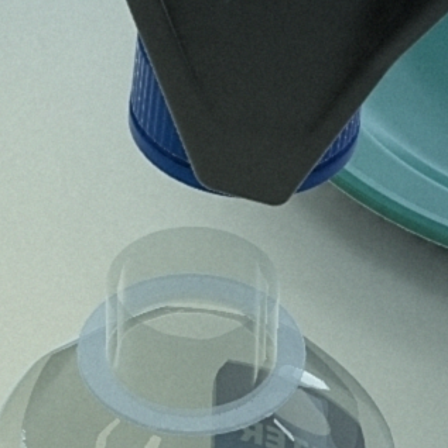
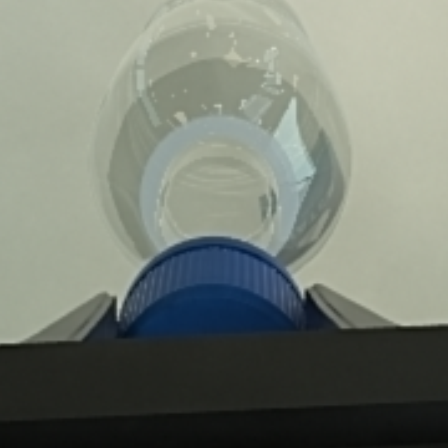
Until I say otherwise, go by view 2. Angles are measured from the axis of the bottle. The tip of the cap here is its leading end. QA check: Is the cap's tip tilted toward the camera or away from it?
The tip is tilted 4.0° toward the camera.
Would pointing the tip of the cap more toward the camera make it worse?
Yes
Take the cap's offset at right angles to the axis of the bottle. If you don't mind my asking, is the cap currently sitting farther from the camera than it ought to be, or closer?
farther
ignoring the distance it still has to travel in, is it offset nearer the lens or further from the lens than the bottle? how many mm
further from the lens, 6 mm
